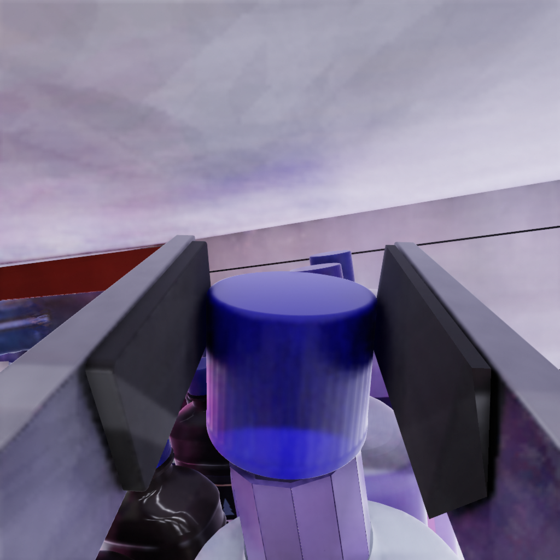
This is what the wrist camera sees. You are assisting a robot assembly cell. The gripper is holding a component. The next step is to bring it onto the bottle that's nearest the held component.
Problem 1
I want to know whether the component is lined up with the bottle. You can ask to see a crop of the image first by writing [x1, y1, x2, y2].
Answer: [100, 240, 420, 560]
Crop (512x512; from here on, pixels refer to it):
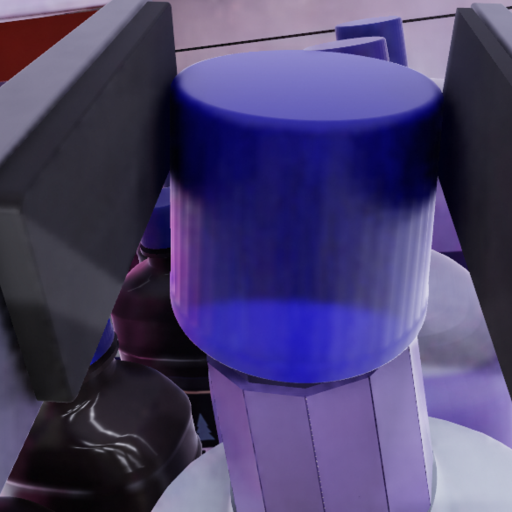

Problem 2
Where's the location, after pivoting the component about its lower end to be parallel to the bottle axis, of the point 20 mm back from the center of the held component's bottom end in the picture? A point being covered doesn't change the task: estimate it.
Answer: (278, 158)

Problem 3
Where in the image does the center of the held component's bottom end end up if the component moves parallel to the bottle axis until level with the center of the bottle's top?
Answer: (304, 315)

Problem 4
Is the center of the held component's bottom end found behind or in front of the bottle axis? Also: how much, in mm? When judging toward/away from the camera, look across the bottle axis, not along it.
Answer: In front, 0.1 mm

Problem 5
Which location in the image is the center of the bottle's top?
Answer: (306, 315)

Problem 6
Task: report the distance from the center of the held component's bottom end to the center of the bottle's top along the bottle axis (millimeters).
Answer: 6.2 mm

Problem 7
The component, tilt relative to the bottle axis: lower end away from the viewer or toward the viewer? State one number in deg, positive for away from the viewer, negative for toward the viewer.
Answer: 6

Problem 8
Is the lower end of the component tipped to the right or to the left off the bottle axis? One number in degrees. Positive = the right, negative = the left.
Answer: -10
